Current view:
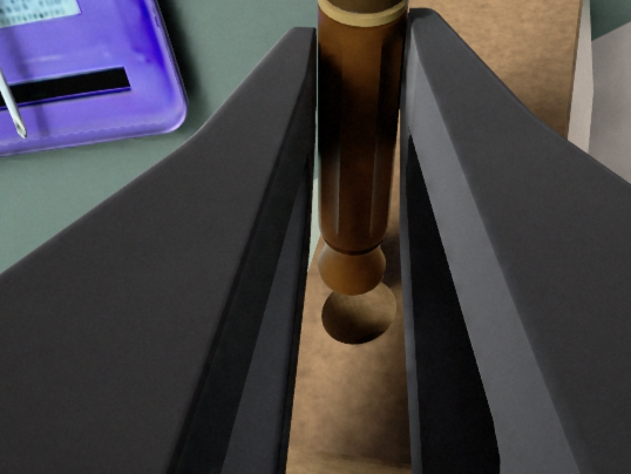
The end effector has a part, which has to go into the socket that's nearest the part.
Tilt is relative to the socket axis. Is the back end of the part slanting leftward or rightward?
It slants rightward.
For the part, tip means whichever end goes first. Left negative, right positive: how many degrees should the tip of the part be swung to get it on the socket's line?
14°
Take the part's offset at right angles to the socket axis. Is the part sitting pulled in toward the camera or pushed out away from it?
Pushed out away from the camera, 2.9 mm.
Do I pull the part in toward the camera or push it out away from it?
Pull it in toward the camera, 2.9 mm.
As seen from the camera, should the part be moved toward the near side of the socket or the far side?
near
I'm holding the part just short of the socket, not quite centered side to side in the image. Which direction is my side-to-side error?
Rightward.
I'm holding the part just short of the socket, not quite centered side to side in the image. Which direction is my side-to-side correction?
Leftward.
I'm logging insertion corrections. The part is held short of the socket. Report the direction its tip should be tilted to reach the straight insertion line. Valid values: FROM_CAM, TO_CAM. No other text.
TO_CAM
